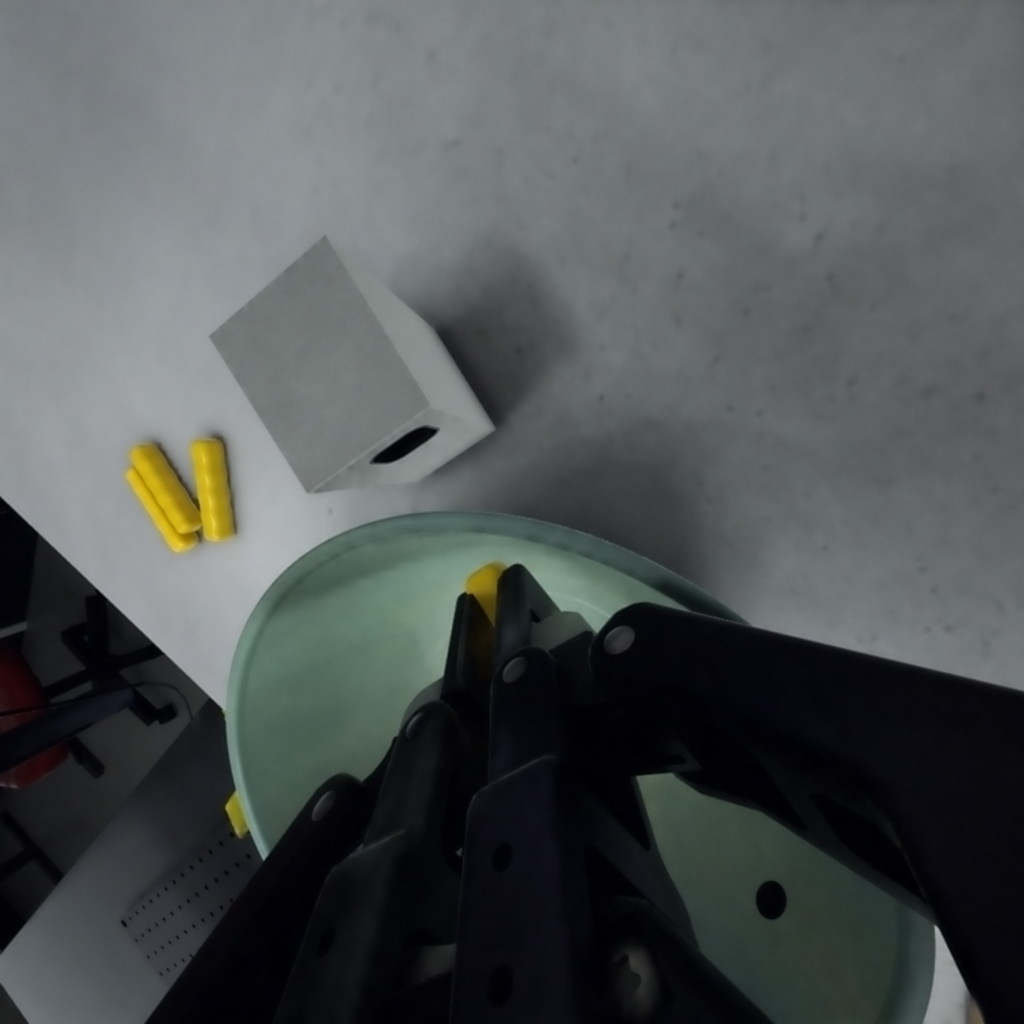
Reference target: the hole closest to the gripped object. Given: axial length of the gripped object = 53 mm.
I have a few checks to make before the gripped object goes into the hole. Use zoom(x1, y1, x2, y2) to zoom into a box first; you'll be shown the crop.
zoom(290, 370, 530, 610)
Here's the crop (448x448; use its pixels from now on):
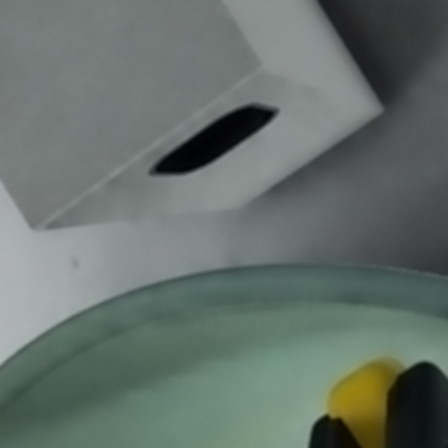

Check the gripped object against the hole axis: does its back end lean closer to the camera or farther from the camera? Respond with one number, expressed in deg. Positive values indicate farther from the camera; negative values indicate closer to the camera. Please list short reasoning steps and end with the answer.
Leading end at (355, 370)
10 mm back along its center line: (394, 429)
If it were straight, that would be at (392, 429)
The difference has a component of 1.4 px closer to the camera
At about 1.17 px/mm, that's 1.4 / 1.17 = 1.2 mm
Its back end leans asin(1.2 / 10) = 7° that way, so its leading end points farther from the camera
So: -7

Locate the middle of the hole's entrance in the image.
(216, 141)

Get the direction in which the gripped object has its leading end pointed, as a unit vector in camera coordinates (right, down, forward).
[-0.56, -0.82, 0.11]

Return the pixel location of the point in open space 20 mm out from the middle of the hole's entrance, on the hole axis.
(289, 257)

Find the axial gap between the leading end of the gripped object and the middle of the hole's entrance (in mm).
39.1 mm

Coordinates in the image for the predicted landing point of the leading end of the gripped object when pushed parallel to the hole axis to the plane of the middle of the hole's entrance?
(211, 139)
